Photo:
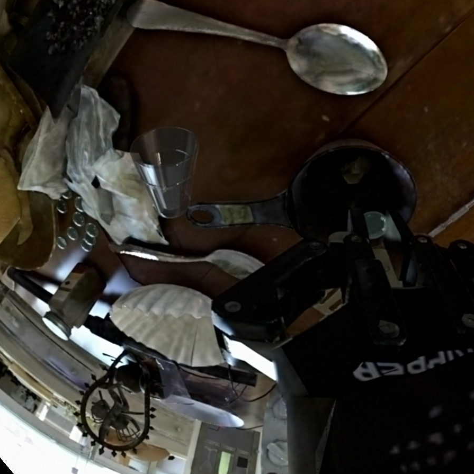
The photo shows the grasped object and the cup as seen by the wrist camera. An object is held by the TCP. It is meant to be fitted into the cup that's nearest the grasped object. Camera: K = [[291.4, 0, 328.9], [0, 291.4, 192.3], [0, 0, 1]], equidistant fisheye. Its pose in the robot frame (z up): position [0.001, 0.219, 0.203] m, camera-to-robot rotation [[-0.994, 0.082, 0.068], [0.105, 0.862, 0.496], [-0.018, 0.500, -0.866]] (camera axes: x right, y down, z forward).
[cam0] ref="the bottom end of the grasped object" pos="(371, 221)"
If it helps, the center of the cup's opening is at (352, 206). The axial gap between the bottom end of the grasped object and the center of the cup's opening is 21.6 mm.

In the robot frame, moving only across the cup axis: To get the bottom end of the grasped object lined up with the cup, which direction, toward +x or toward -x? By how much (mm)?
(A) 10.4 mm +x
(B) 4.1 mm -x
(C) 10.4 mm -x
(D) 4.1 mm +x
A

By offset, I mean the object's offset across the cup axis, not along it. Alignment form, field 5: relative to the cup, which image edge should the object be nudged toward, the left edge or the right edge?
Left edge

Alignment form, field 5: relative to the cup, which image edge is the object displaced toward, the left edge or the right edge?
Right edge

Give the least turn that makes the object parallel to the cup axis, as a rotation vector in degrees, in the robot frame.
[4, 1, 0]

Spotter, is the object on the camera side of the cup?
Yes

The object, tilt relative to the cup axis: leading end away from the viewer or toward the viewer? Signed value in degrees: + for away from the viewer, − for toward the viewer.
-3.9

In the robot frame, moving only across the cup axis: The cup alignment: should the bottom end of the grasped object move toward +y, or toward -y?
+y

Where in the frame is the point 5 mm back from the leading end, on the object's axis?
(372, 227)

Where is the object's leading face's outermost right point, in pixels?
(386, 219)

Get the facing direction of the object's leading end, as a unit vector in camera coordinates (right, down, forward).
[0.00, -0.56, 0.83]

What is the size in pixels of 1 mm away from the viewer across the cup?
1.3

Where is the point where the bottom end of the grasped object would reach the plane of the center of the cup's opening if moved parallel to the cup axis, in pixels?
(368, 202)

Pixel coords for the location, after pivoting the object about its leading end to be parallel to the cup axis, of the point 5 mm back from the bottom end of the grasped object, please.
(372, 226)
